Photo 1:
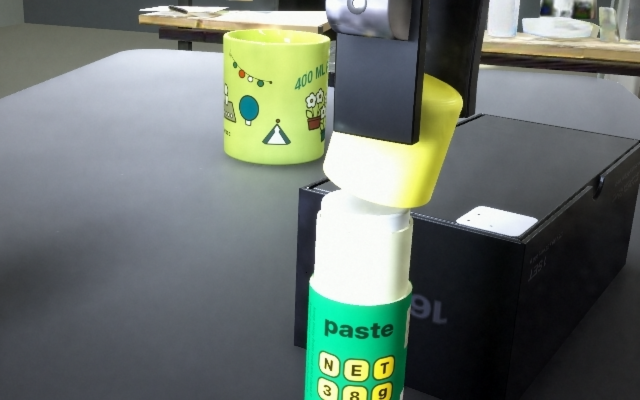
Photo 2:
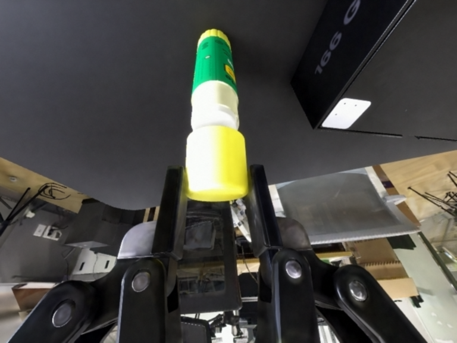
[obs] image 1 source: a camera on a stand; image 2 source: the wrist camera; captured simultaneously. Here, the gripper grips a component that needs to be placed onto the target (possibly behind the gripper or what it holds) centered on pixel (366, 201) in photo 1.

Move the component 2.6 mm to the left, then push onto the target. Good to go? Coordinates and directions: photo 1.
No. Tilt the component's rear end 13 degrees to the left and 5 degrees away from the viewer, pivoting on its leading end. Then make that move, and guide it straight on.
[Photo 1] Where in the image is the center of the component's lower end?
[377, 180]
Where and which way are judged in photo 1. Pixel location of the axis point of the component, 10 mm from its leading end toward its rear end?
[387, 148]
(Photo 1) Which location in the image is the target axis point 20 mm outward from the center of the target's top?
[370, 131]
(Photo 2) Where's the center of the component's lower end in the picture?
[216, 142]
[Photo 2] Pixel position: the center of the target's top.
[215, 130]
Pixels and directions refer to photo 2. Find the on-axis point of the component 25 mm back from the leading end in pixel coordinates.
[216, 187]
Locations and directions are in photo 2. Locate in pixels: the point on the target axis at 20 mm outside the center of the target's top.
[215, 159]
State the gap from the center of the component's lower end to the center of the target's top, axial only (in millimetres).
6.3 mm
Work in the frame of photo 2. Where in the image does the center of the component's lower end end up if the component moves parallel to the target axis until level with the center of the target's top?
[216, 134]
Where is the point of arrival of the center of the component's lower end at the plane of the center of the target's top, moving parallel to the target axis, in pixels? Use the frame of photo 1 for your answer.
[375, 202]
